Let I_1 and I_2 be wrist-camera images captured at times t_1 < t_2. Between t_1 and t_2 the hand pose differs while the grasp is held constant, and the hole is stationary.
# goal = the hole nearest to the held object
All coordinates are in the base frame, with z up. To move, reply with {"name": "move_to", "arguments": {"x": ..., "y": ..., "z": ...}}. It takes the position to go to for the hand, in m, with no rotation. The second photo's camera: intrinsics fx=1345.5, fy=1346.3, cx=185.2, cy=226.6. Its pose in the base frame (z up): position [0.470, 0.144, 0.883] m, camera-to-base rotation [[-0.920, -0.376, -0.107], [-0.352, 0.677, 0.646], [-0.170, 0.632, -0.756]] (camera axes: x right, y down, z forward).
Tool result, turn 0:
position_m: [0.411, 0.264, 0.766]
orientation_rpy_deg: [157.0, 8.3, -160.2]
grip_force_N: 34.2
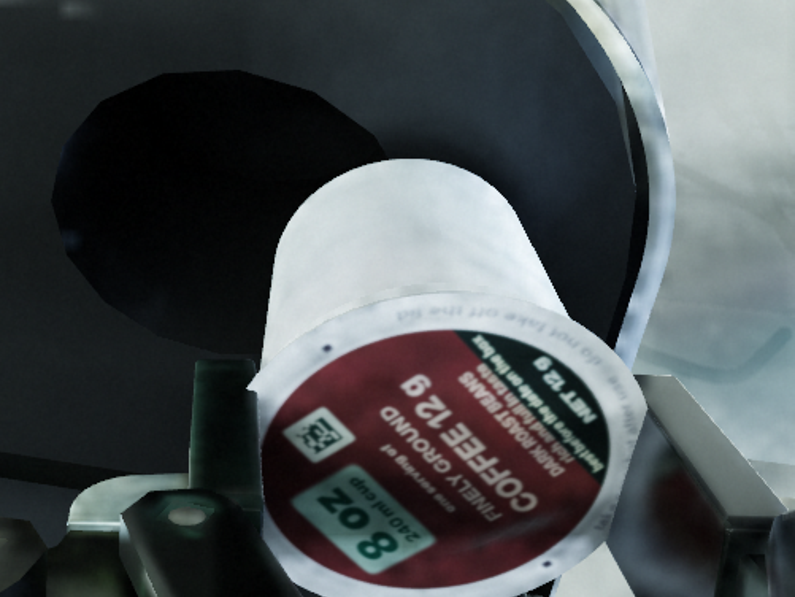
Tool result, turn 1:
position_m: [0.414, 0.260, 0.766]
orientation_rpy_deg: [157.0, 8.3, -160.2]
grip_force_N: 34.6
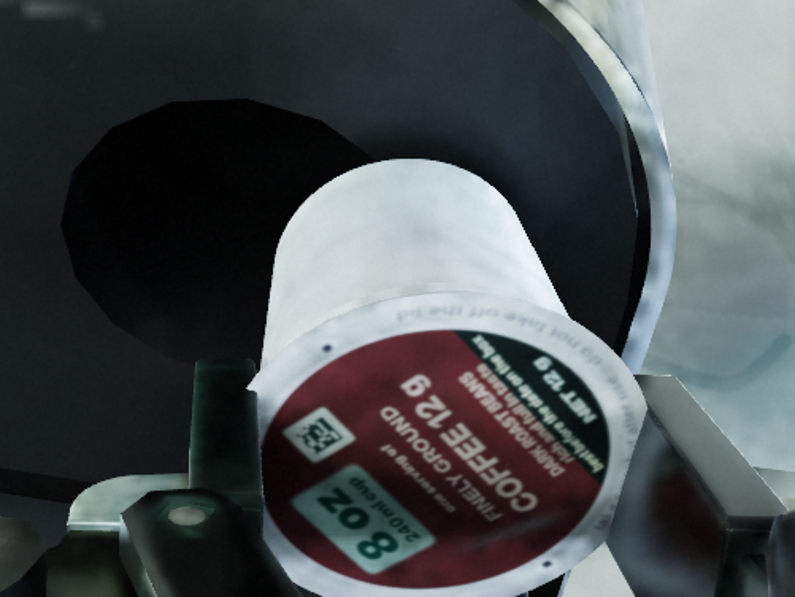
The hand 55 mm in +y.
{"name": "move_to", "arguments": {"x": 0.414, "y": 0.315, "z": 0.766}}
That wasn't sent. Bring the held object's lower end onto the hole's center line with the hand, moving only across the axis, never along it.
{"name": "move_to", "arguments": {"x": 0.435, "y": 0.274, "z": 0.766}}
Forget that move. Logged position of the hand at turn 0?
[0.411, 0.264, 0.766]
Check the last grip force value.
34.6 N
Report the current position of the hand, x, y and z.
[0.414, 0.260, 0.766]
